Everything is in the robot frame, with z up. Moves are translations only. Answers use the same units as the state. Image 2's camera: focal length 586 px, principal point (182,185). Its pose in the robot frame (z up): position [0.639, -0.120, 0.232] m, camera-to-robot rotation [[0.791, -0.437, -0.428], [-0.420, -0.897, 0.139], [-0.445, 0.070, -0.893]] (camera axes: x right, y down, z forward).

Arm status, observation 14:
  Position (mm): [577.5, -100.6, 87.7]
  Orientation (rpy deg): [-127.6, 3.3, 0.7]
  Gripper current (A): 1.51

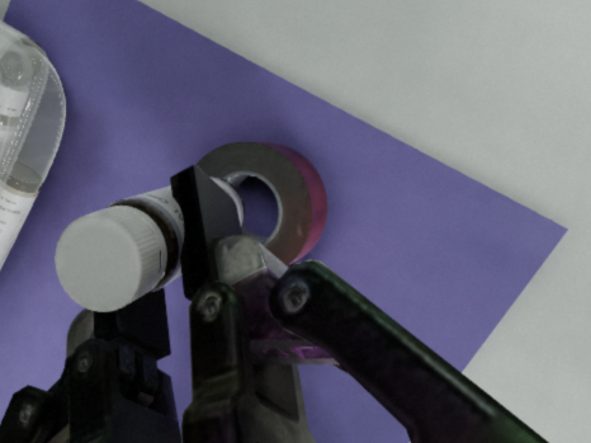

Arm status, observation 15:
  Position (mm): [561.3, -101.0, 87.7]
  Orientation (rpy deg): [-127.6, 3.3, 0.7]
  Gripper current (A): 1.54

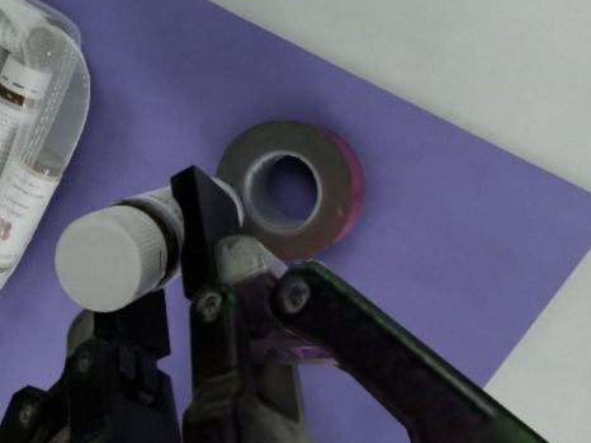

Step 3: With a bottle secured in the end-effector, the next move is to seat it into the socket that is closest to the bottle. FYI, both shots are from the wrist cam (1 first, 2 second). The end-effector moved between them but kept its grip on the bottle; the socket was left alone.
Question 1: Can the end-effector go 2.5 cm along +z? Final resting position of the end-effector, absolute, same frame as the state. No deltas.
[561.3, -101.0, 112.7]

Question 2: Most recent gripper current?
1.54 A
